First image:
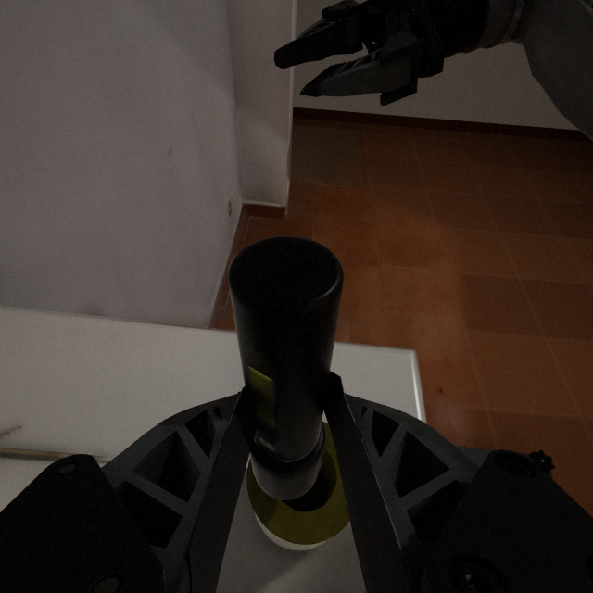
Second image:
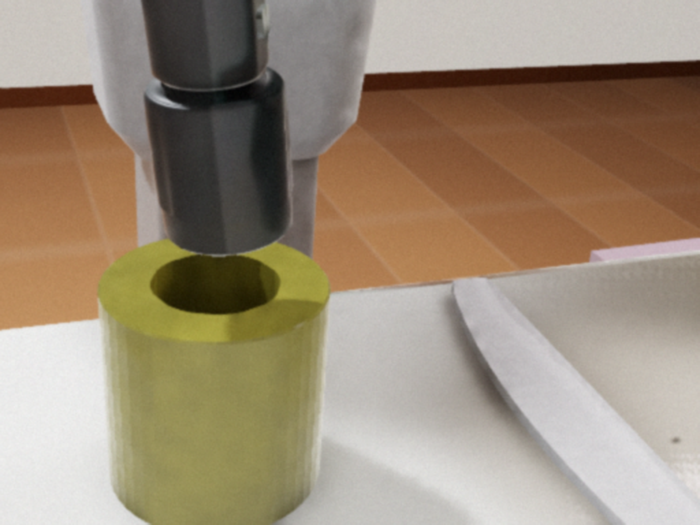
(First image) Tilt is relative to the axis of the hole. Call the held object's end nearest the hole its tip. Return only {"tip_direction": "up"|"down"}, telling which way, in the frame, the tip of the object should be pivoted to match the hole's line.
{"tip_direction": "up"}
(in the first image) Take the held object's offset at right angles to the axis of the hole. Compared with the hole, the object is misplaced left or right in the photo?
Left
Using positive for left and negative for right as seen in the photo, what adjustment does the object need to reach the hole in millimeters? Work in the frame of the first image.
-9.8 mm
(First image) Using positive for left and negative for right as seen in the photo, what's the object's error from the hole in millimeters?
+9.8 mm
